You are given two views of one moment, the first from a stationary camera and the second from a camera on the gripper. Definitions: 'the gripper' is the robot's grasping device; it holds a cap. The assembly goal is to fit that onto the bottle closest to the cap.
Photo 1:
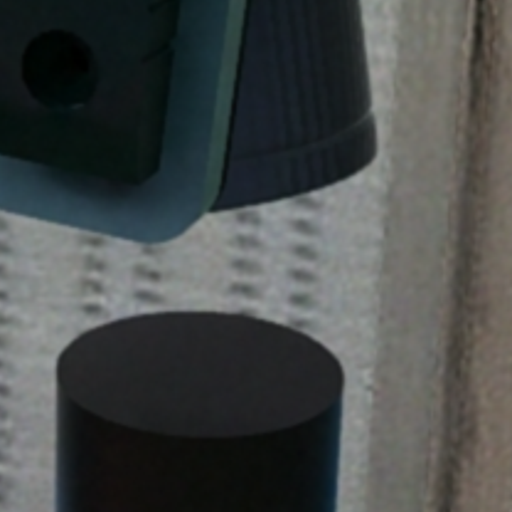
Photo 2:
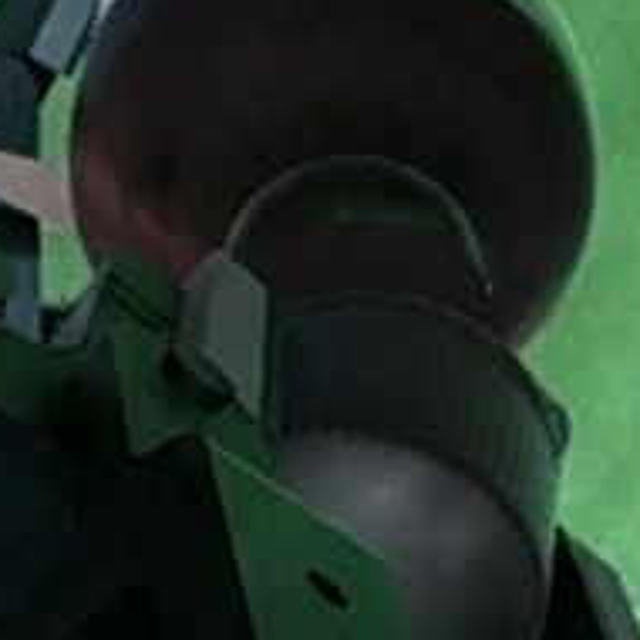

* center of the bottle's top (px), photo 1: (200, 369)
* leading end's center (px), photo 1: (203, 176)
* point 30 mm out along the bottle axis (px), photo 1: (215, 71)
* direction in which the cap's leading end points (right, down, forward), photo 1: [0.11, 0.96, 0.25]
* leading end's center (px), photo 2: (376, 452)
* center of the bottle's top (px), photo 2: (363, 355)
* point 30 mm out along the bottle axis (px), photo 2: (389, 500)
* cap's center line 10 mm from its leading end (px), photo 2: (362, 514)
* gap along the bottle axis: 19.8 mm
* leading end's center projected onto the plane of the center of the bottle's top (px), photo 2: (360, 361)
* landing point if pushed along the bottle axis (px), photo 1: (193, 368)
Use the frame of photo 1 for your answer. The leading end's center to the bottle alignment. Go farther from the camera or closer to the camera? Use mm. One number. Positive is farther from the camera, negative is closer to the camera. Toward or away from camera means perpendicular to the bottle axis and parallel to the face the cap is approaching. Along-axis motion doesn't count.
0.0
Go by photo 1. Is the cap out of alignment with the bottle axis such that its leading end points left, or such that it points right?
right
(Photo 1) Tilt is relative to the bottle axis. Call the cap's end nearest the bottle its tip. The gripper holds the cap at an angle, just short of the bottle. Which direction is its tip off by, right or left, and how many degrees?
Right, 9 degrees
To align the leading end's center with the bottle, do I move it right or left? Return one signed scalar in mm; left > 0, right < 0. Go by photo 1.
-0.7
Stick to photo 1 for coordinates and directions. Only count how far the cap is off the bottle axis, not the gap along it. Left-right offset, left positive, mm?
0.7 mm
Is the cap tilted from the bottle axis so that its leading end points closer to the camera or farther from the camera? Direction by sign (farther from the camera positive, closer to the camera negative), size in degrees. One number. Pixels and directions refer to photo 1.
-8
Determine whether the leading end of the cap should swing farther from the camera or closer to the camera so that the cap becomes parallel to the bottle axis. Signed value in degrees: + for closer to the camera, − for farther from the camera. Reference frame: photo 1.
-8
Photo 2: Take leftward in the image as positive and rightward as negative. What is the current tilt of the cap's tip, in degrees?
-12°
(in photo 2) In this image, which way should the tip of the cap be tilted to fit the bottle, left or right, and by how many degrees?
Left, 12 degrees
